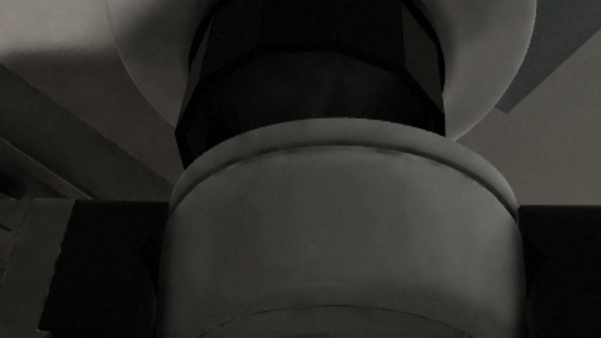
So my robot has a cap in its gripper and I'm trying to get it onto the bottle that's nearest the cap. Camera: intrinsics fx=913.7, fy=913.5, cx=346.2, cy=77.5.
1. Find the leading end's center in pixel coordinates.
(343, 221)
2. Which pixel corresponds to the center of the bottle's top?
(312, 152)
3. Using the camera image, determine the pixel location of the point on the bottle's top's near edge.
(315, 39)
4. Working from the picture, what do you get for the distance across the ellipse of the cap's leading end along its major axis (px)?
349
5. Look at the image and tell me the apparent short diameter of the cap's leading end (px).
188
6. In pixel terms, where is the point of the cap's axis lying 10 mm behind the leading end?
(341, 300)
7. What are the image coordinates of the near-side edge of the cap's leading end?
(350, 114)
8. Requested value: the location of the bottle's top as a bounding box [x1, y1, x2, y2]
[178, 42, 445, 244]
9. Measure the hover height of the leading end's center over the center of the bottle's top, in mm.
11.3
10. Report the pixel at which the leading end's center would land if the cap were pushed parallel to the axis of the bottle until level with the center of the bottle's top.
(344, 156)
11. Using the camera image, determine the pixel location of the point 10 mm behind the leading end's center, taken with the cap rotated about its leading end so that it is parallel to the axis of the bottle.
(342, 288)
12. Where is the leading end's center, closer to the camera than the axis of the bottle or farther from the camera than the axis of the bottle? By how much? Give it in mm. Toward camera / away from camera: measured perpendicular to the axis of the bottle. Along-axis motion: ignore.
0.5 mm farther
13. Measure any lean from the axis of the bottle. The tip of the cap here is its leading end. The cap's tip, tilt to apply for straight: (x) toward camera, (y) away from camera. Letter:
y
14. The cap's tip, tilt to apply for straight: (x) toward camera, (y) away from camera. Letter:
y
